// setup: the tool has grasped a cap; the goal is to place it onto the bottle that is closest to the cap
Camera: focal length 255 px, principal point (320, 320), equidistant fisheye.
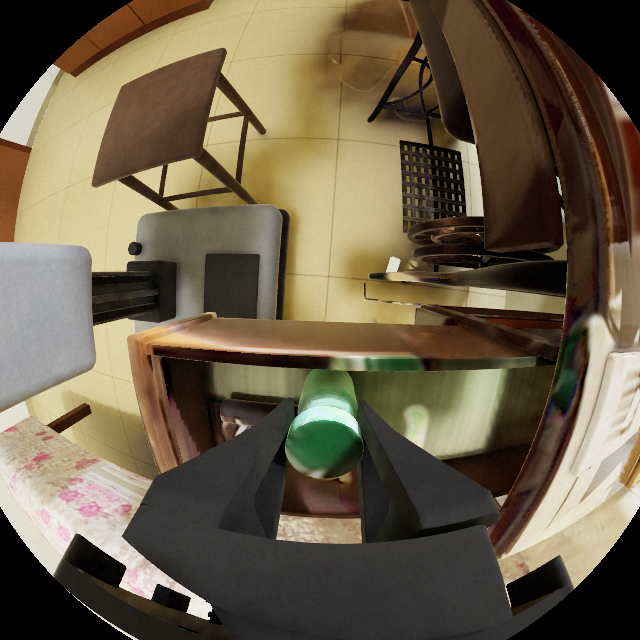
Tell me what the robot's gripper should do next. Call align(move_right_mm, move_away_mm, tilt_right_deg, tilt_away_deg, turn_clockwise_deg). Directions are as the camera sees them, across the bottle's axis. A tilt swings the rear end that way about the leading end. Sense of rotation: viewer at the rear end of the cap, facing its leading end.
align(1.0, 2.1, -1, 0, 0)
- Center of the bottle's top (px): (327, 428)
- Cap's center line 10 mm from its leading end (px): (324, 451)
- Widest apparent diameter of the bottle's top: 56 px
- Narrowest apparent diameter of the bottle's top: 45 px
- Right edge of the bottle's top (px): (355, 428)
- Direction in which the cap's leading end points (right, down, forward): [0.03, -0.15, 0.99]
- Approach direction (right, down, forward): [0.04, -0.16, 0.99]
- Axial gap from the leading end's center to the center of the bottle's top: 9.4 mm
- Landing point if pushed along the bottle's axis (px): (325, 424)
